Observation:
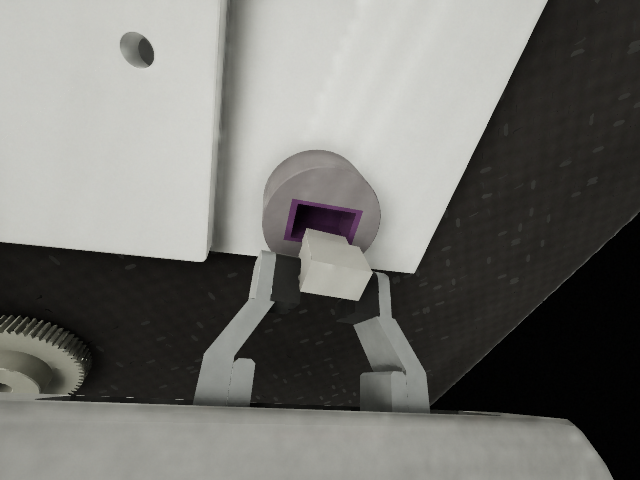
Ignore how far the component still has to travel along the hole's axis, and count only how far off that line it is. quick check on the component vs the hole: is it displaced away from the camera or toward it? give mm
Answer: away from the camera, 5.2 mm
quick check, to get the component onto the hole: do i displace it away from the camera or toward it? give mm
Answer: toward the camera, 5.2 mm
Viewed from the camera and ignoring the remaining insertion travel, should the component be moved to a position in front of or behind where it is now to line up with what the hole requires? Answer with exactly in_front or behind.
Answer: in_front
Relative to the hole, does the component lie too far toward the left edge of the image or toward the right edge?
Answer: It lies too far toward the left edge.
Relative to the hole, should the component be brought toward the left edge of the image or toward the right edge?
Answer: It should be brought toward the right edge.
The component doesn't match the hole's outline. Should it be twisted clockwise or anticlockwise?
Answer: anticlockwise
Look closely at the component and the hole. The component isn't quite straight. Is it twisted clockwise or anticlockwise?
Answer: clockwise
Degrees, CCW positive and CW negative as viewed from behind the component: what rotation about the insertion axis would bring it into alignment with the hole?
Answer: 5°
